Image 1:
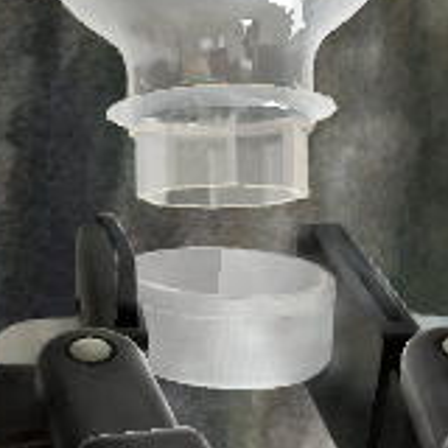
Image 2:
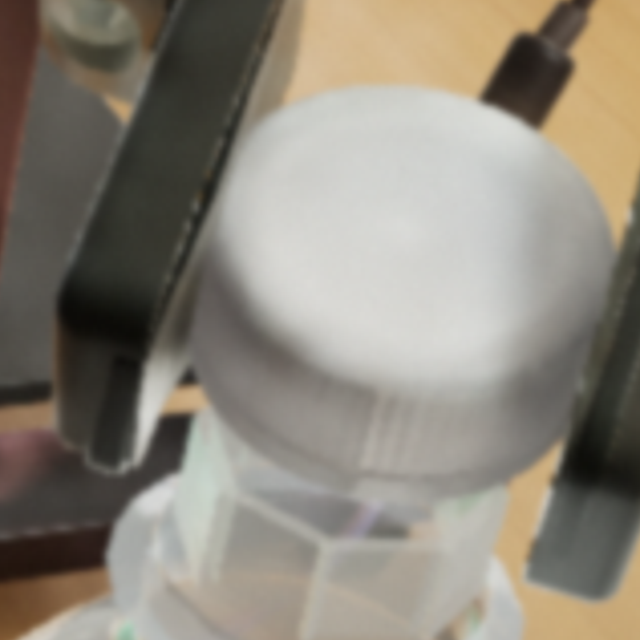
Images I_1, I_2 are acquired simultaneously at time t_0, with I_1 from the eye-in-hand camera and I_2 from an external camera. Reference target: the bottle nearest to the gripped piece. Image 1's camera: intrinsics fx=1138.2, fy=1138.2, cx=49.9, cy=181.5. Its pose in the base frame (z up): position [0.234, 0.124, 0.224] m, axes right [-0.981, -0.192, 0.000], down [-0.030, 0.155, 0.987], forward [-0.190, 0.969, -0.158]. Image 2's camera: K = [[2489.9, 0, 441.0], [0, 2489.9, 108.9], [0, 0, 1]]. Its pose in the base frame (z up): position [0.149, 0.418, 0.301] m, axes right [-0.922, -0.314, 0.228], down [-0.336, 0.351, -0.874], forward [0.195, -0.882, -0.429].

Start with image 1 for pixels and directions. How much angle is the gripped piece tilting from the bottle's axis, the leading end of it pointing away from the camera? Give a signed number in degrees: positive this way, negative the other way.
-18
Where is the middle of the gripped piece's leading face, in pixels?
x=227, y=270
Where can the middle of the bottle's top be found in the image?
x=223, y=197
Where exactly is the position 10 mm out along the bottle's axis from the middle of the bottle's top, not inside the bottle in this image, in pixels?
x=224, y=270
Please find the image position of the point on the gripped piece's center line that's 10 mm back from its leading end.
x=224, y=341
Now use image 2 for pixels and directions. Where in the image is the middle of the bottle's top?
x=353, y=456
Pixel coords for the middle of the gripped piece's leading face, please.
x=388, y=338
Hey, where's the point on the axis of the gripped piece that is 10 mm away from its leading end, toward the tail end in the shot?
x=409, y=243
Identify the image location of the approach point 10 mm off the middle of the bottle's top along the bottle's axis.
x=383, y=340
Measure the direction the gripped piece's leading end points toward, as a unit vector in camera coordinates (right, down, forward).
[-0.16, 0.70, 0.69]
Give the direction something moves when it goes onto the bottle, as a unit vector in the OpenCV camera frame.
[-0.23, 0.87, 0.43]
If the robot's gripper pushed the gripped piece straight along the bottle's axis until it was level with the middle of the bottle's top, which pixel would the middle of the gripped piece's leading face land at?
x=357, y=454
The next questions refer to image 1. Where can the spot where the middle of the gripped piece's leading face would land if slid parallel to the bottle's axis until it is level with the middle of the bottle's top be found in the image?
x=225, y=196
